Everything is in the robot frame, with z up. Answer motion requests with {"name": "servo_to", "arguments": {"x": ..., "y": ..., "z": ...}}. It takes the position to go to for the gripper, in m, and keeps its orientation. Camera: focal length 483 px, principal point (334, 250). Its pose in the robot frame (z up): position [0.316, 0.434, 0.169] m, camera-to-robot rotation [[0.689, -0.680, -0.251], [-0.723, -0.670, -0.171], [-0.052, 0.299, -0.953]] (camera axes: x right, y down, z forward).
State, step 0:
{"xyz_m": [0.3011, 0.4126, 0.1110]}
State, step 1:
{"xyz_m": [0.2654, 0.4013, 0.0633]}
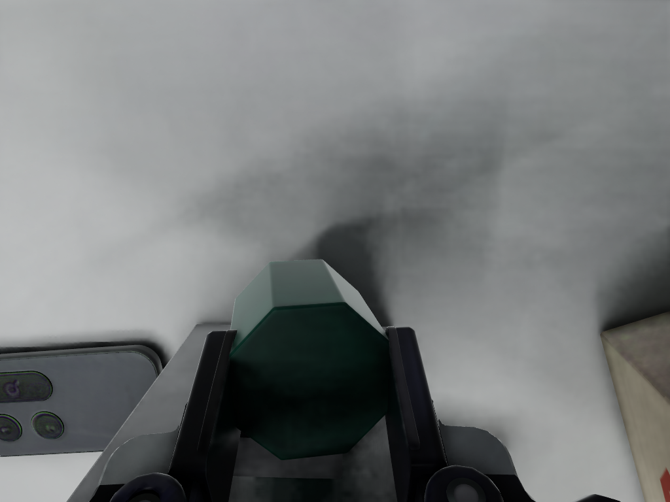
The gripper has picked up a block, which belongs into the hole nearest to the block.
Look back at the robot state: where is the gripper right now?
[0.2654, 0.4013, 0.0633]
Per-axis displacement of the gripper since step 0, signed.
[-0.0357, -0.0113, -0.0477]
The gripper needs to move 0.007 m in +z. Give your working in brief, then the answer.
Now at [0.2654, 0.4013, 0.0633]
Move by [0.0000, 0.0000, 0.0070]
x: 0.2654 + 0.0000 = 0.2654
y: 0.4013 + 0.0000 = 0.4013
z: 0.0633 + 0.0070 = 0.0703
Final answer: {"name": "servo_to", "arguments": {"x": 0.2654, "y": 0.4013, "z": 0.0703}}
